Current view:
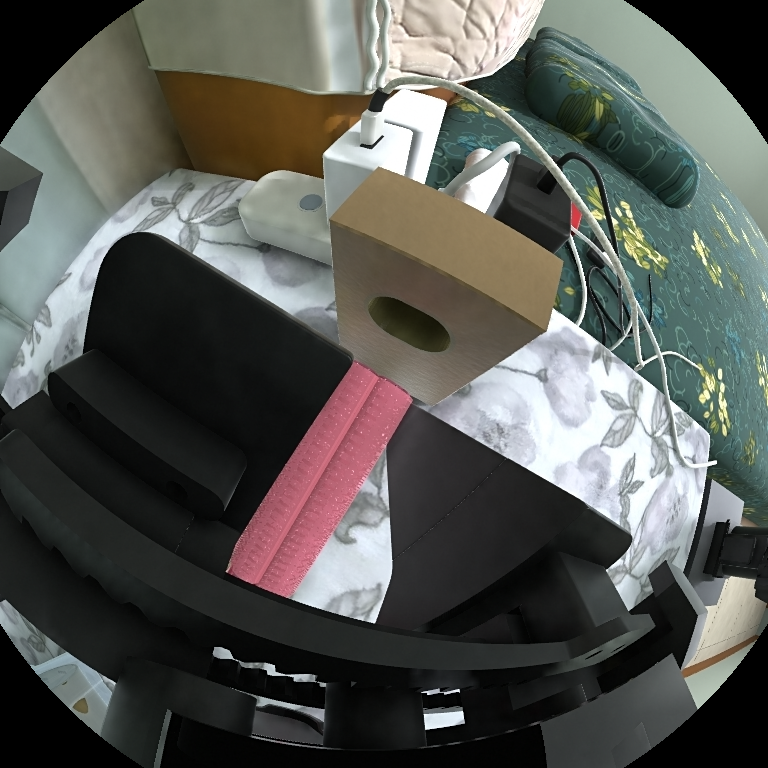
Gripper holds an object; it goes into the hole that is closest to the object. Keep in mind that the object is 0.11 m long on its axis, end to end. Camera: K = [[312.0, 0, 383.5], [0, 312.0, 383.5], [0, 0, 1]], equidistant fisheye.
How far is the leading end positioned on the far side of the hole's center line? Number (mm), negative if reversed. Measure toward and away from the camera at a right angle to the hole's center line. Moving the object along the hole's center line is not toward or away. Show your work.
Leading end at (378, 377), hole at (408, 326)
Gap along the axis ≈ 17.4 mm
Pushed straight in, it lands at (401, 334)
Its miss has a component of 10.5 px farther from the camera
Scale that way ≈ 1.24 px/mm
Offset = 10.5 / 1.24 = 8.5 mm
Answer: 8.5
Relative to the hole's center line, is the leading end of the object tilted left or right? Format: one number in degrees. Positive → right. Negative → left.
2
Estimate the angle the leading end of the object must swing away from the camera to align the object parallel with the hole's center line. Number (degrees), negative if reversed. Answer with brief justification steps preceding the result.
Leading end at (378, 377)
50 mm back along its center line: (303, 504)
If it were straight, that would be at (305, 512)
The difference has a component of 4.8 px farther from the camera
At about 0.66 px/mm, that's 4.8 / 0.66 = 7.3 mm
Its rear end leans asin(7.3 / 50) = 8° that way, so its leading end points closer to the camera
Answer: 8
